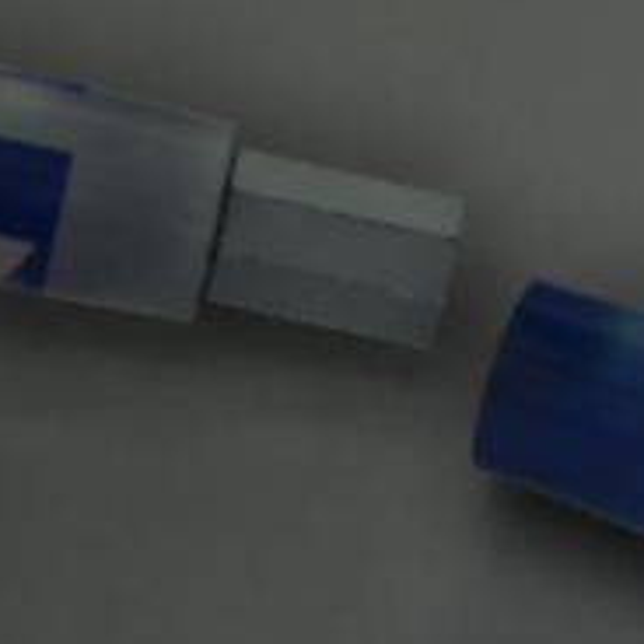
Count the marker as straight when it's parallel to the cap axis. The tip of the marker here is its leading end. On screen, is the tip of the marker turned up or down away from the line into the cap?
up

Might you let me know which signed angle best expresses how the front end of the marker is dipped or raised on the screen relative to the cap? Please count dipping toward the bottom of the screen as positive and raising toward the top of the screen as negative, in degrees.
-6°

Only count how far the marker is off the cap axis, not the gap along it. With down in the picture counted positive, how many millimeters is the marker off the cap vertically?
-6.1 mm

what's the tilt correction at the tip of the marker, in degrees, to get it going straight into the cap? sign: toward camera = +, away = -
+14°
